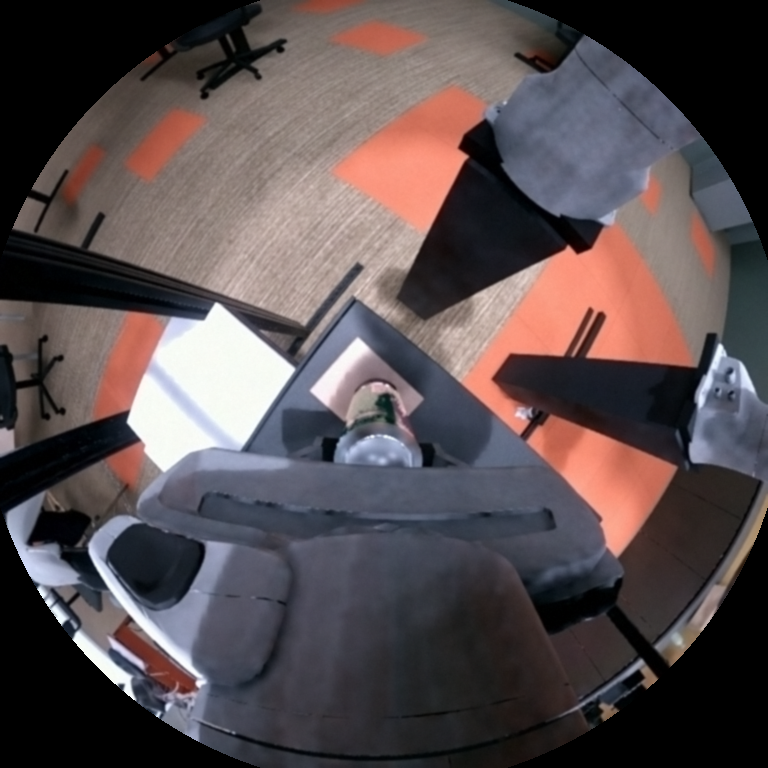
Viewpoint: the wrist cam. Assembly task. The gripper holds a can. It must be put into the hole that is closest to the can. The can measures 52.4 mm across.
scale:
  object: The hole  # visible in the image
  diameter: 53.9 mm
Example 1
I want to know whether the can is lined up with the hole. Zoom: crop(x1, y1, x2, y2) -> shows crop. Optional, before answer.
crop(300, 340, 450, 490)
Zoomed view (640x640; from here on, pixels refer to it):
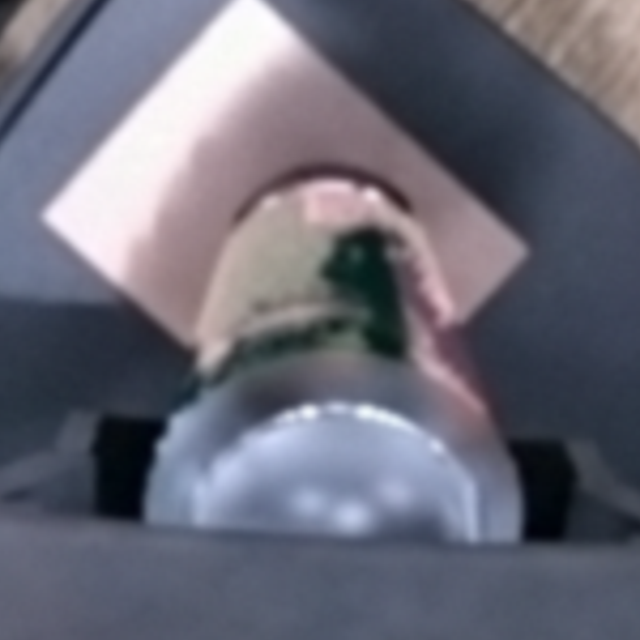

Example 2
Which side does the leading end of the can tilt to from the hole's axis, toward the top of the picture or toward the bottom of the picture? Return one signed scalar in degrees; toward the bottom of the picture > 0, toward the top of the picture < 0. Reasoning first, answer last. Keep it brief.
Leading end at (326, 286)
50 mm back along its center line: (328, 353)
If it were straight, that would be at (331, 338)
The difference has a component of 15.0 px toward the bottom of the picture
At about 4.88 px/mm, that's 15.0 / 4.88 = 3.1 mm
Its tail end leans asin(3.1 / 50) = 4° that way, so its leading end points toward the top of the picture
So: -4

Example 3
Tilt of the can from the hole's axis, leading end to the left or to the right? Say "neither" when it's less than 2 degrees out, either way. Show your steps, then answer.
Leading end at (326, 286)
50 mm back along its center line: (328, 353)
If it were straight, that would be at (331, 338)
The difference has a component of 2.8 px to the left
At about 5.05 px/mm, that's 2.8 / 5.05 = 0.6 mm
Its tail end leans asin(0.6 / 50) = 1° that way, so its leading end points to the right
So: neither

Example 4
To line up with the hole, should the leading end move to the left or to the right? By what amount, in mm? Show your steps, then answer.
Leading end at (326, 286), hole at (327, 265)
Gap along the axis ≈ 25.4 mm
Pushed straight in, it lands at (324, 266)
Its miss has a component of 2.4 px to the left
Scale that way ≈ 3.85 px/mm
Offset = 2.4 / 3.85 = 0.6 mm
So: right, 0.6 mm

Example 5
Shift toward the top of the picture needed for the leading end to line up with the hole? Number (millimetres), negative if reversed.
0.3
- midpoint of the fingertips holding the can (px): (330, 467)
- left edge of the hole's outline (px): (223, 266)
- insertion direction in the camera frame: [-0.04, -0.12, 0.99]
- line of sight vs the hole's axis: 11 degrees
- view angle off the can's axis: 15 degrees
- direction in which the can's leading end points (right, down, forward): [-0.03, -0.18, 0.98]
